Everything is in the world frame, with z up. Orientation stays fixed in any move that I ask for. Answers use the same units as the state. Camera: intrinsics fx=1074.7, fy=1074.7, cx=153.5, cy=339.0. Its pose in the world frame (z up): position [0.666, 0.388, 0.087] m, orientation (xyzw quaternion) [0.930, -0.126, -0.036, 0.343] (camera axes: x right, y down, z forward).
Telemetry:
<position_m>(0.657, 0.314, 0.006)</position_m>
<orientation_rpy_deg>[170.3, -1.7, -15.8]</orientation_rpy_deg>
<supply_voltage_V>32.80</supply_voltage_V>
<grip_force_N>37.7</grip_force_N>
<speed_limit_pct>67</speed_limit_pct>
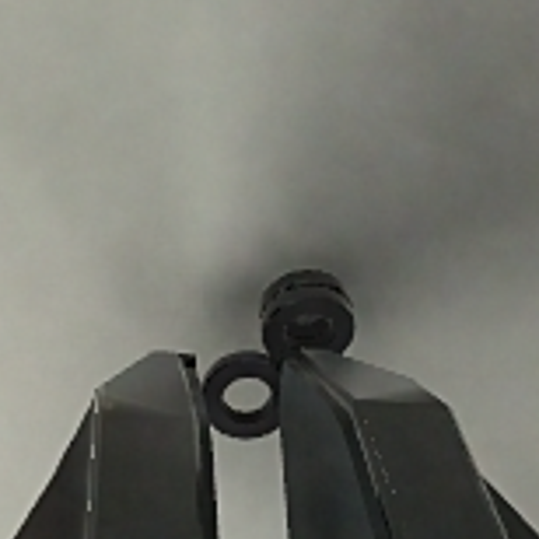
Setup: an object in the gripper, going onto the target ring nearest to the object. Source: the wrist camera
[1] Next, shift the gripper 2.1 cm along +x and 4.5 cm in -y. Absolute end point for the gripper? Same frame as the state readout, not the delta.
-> (0.678, 0.269, 0.006)
